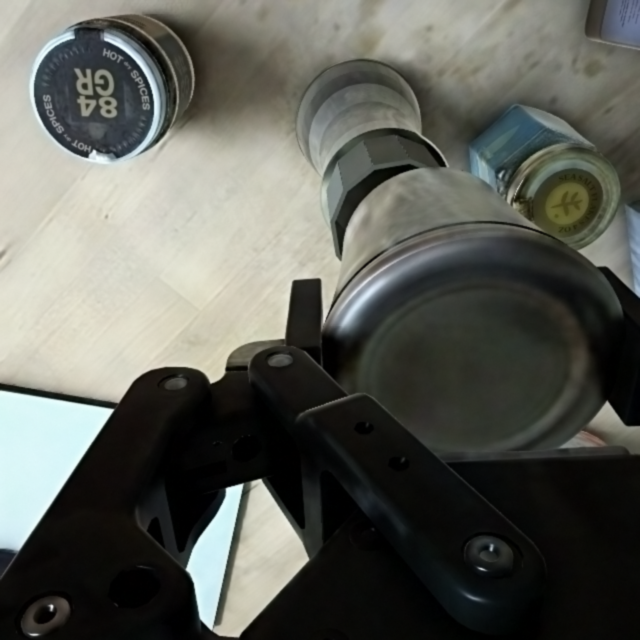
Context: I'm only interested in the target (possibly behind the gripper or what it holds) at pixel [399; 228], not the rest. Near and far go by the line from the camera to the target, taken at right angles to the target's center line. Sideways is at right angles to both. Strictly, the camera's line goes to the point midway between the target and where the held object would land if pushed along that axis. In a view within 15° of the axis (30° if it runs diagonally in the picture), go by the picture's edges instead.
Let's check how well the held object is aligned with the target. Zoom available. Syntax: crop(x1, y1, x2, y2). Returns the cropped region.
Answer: crop(250, 150, 580, 480)
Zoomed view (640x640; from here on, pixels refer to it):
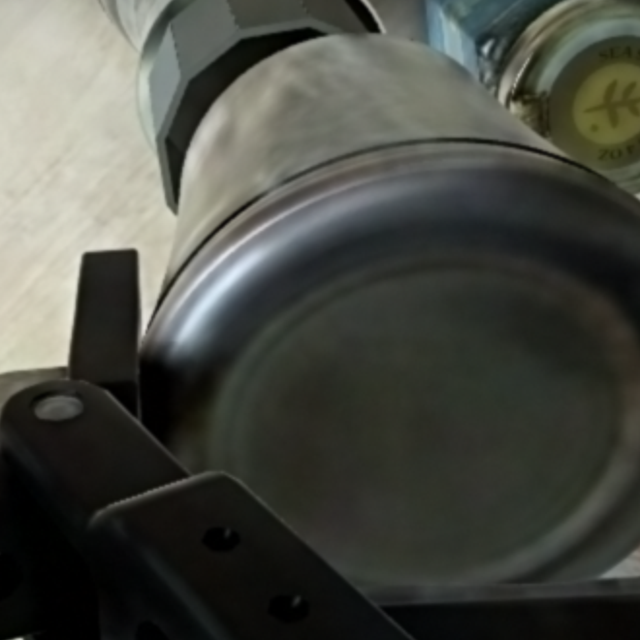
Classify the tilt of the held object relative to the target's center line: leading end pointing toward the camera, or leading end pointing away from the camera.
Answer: Toward
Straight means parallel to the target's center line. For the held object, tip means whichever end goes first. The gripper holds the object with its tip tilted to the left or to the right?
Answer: The tip is tilted to the right.
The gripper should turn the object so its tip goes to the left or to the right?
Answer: So the tip goes to the left.
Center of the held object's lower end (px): x=344, y=188
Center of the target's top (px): x=289, y=151
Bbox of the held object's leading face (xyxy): [180, 30, 510, 326]
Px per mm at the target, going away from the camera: 5.8
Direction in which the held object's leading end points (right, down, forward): [-0.01, -0.53, 0.84]
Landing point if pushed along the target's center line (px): x=325, y=148
